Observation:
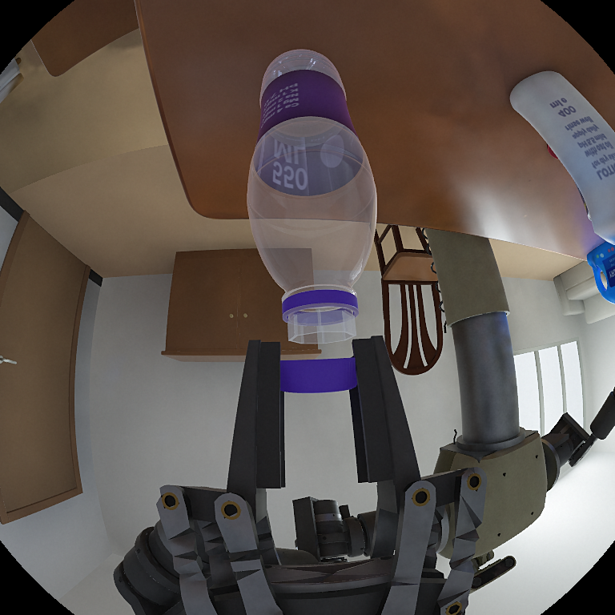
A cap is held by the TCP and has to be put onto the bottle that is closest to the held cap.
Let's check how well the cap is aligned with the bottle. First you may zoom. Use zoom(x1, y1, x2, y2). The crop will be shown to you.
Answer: zoom(260, 280, 400, 420)
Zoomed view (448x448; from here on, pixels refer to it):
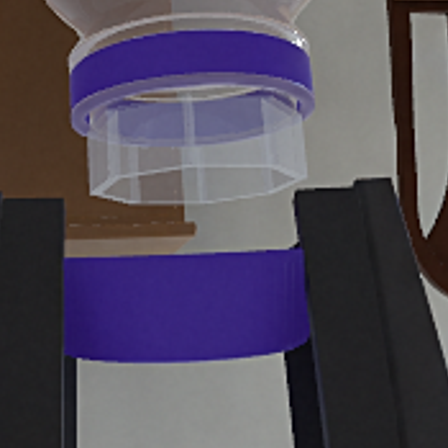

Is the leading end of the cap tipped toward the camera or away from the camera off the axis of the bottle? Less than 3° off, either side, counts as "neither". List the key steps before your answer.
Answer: If it were straight, the cap would be seen about 84° from end-on
It's seen about 90° from end-on
Its back end leans 90 - 84 = 6° away from the camera, so its leading end points toward the camera
Answer: Toward

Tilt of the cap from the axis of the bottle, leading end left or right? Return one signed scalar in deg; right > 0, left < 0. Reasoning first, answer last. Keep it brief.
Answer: Leading end at (179, 254)
10 mm back along its center line: (182, 333)
If it were straight, that would be at (184, 333)
The difference has a component of 1.8 px left
At about 8.04 px/mm, that's 1.8 / 8.04 = 0.2 mm
Its back end leans asin(0.2 / 10) = 1° that way, so its leading end points right
Answer: 1
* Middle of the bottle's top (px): (198, 186)
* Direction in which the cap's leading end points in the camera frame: [-0.03, -0.98, 0.20]
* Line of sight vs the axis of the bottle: 80°
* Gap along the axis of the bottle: 8.2 mm
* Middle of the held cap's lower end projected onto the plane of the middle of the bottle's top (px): (176, 190)
